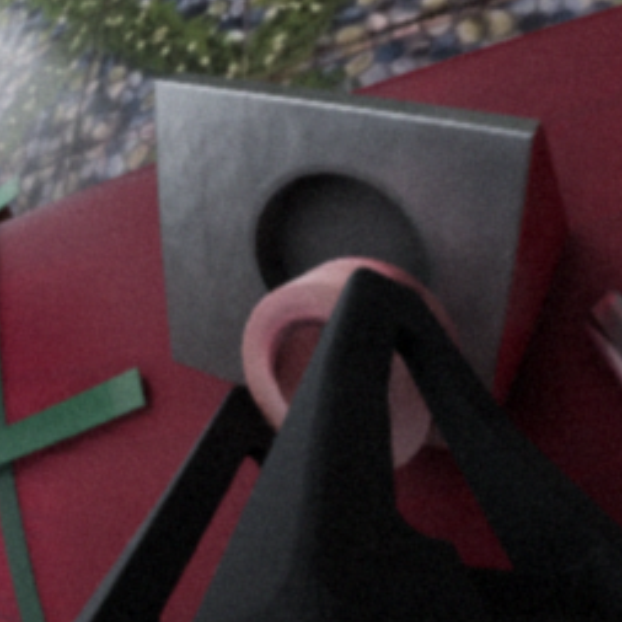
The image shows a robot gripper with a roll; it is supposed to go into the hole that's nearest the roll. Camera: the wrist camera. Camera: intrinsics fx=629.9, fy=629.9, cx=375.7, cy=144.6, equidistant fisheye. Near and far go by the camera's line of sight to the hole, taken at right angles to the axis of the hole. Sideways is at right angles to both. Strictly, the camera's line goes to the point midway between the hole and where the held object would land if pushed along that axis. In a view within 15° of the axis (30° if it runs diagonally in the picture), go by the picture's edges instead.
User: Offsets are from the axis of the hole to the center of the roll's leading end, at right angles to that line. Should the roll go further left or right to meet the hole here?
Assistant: left
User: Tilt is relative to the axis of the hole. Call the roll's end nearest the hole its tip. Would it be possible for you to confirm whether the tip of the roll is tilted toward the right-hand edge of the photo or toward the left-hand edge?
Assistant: It is tilted toward the right-hand edge.
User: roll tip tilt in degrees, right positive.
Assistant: 8
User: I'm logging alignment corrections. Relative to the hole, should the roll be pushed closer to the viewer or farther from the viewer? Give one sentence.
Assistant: It should be pushed closer to the viewer.
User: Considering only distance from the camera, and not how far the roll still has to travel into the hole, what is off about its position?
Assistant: It is too far from the camera
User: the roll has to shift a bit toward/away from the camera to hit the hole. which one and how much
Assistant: toward, 3.2 mm
